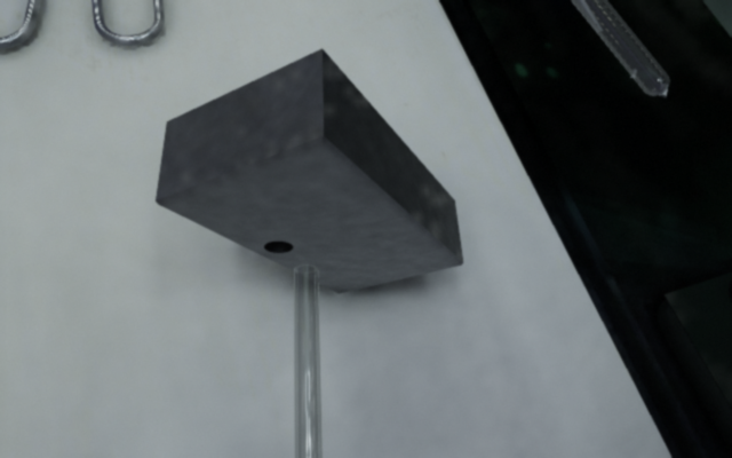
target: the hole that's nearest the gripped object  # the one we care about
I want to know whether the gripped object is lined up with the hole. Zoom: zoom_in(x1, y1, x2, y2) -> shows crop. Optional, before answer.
zoom_in(230, 170, 410, 350)
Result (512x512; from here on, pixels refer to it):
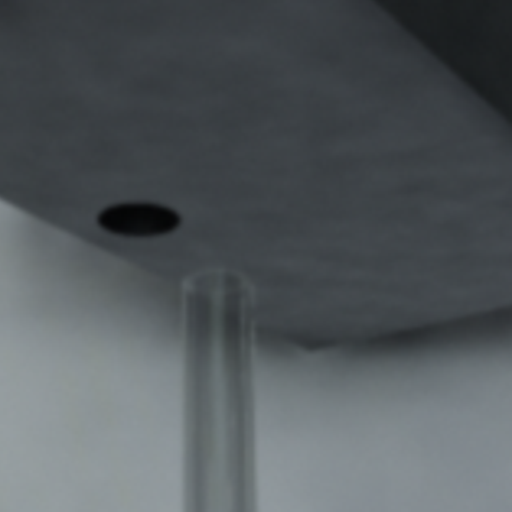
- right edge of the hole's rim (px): [181, 220]
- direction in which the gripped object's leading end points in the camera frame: [-0.06, -0.90, 0.43]
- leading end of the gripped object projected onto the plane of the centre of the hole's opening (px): [217, 207]

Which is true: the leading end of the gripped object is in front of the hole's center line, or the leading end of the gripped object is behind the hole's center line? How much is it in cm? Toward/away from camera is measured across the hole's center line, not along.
in front, 0.3 cm

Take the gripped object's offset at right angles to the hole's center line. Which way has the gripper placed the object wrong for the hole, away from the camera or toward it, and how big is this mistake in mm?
Toward the camera, 3 mm.
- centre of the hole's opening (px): [139, 220]
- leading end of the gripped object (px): [217, 281]
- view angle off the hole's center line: 66°

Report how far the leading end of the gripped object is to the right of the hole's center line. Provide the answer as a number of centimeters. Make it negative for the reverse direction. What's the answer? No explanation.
0.8

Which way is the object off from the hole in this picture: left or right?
right
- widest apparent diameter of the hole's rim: 84 px
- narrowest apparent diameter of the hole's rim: 33 px
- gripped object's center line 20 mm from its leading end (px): [219, 487]
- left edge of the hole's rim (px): [97, 219]
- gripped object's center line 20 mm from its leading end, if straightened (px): [216, 487]
